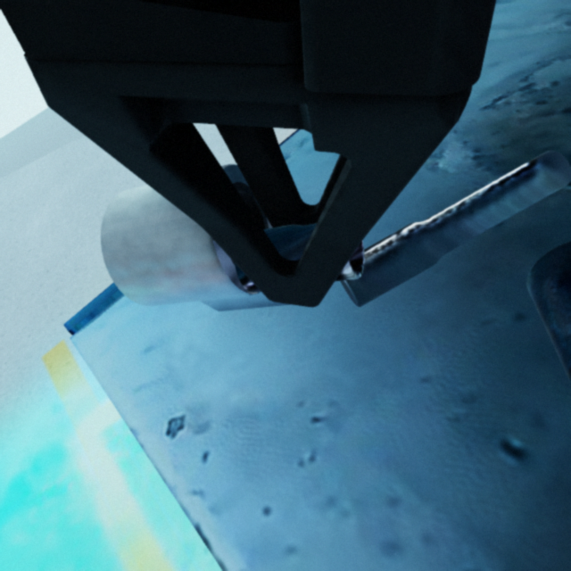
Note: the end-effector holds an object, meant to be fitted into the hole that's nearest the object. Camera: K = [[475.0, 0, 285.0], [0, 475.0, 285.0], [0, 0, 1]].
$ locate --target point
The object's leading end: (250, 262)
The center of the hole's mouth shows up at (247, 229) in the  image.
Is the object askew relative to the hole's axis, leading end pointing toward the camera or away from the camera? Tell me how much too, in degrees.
away, 1°
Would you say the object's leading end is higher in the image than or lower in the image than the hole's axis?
lower
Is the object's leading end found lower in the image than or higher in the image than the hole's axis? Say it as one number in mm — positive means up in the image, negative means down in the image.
-9.8
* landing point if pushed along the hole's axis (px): (249, 262)
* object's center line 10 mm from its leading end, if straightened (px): (280, 258)
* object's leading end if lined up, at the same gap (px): (248, 229)
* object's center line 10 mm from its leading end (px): (280, 258)
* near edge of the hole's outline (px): (226, 231)
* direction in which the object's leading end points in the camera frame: [-0.89, 0.09, 0.45]
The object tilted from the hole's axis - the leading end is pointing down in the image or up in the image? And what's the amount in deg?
0°
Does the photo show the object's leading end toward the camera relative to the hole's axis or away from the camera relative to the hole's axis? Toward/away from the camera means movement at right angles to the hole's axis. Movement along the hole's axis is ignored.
toward
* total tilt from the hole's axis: 1°
